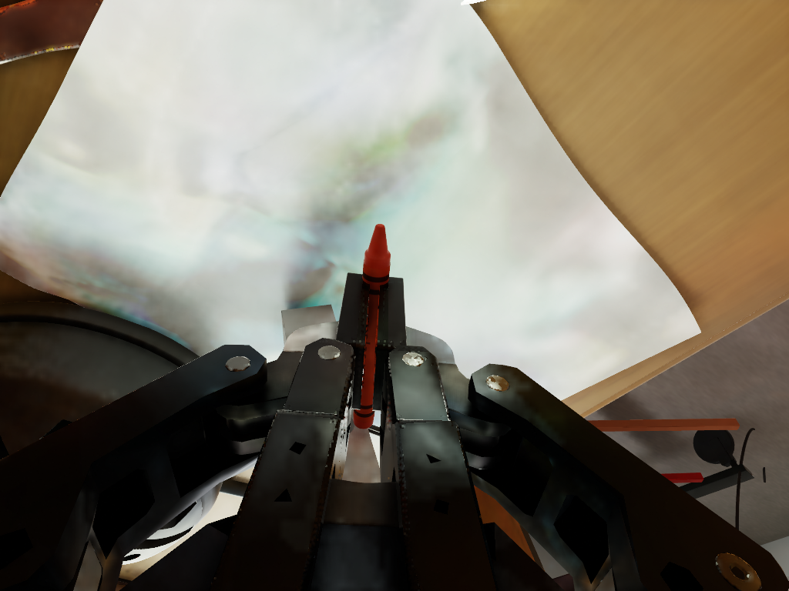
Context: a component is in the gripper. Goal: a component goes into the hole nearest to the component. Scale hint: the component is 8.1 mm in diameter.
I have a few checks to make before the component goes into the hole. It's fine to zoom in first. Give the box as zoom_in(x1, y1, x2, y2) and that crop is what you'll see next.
zoom_in(300, 360, 420, 480)
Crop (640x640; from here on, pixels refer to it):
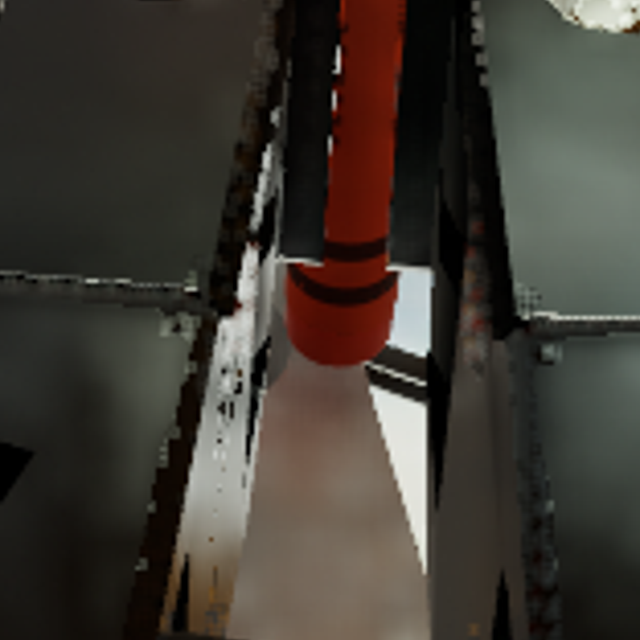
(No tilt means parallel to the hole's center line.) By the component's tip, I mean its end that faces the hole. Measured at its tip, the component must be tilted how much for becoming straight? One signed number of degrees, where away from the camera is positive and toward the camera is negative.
+6°
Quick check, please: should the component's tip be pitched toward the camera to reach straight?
No
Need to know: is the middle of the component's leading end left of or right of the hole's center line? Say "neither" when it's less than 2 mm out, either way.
right
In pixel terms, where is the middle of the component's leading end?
(338, 327)
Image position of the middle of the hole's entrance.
(224, 344)
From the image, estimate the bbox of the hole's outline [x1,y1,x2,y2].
[157, 288, 290, 402]
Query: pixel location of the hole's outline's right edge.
(291, 347)
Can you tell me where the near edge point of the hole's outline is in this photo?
(219, 402)
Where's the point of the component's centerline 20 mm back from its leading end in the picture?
(355, 126)
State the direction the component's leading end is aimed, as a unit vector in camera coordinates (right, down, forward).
[-0.10, 0.83, 0.55]
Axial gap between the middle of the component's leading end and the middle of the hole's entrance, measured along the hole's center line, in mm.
2.9 mm
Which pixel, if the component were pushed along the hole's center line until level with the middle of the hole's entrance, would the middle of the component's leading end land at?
(336, 351)
